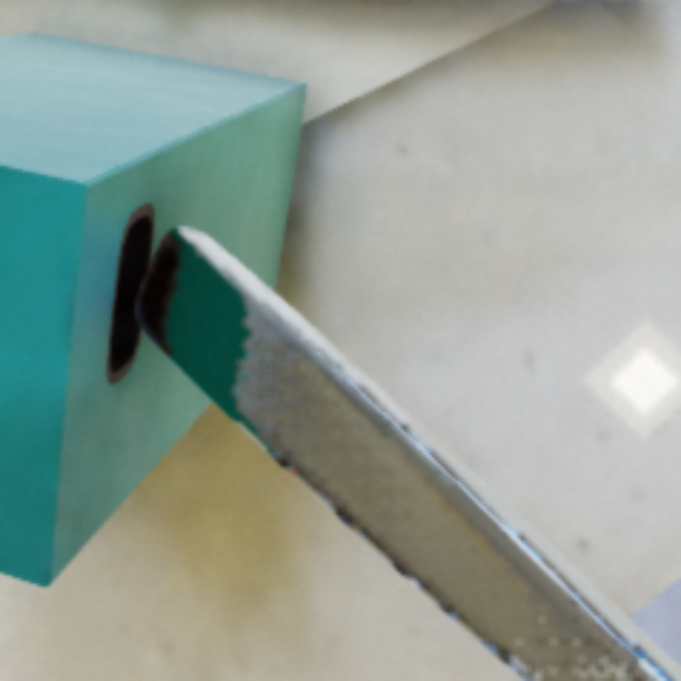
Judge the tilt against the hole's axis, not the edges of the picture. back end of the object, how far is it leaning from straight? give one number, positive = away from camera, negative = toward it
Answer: -22°
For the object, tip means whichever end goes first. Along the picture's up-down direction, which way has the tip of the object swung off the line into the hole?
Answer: Upward
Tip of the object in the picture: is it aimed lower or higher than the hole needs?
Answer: higher
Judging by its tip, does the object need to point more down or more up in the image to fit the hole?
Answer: down
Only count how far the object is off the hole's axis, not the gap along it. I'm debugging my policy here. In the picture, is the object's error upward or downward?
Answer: Upward
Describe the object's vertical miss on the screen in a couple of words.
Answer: Too far up
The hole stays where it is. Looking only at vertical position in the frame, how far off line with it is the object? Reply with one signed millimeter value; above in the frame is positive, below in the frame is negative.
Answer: +4.1 mm
